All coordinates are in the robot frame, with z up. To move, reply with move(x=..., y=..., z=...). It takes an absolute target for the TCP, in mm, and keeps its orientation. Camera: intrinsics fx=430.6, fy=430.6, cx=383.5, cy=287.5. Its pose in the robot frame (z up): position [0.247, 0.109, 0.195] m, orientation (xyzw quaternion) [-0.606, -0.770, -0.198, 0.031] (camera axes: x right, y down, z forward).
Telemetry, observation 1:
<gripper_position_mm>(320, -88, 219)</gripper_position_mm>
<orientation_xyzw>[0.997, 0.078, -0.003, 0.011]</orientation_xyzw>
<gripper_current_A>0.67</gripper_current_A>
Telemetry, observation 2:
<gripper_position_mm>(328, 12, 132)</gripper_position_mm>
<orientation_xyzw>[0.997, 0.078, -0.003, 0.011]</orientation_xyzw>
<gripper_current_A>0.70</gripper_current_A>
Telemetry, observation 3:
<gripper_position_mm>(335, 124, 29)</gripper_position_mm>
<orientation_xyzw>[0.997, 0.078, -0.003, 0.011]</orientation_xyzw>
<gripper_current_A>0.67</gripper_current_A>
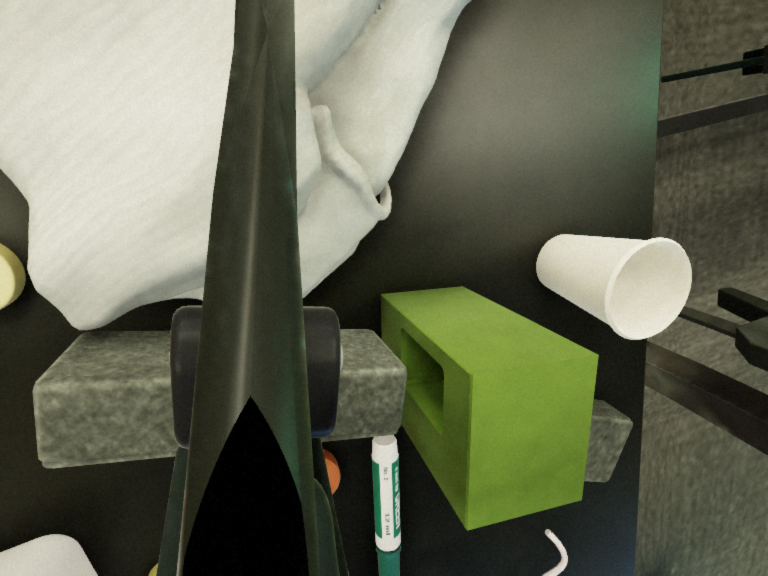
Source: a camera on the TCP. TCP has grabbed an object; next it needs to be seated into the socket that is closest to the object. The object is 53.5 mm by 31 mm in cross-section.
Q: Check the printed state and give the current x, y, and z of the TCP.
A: (335, 124, 29)

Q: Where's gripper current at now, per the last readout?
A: 0.67 A
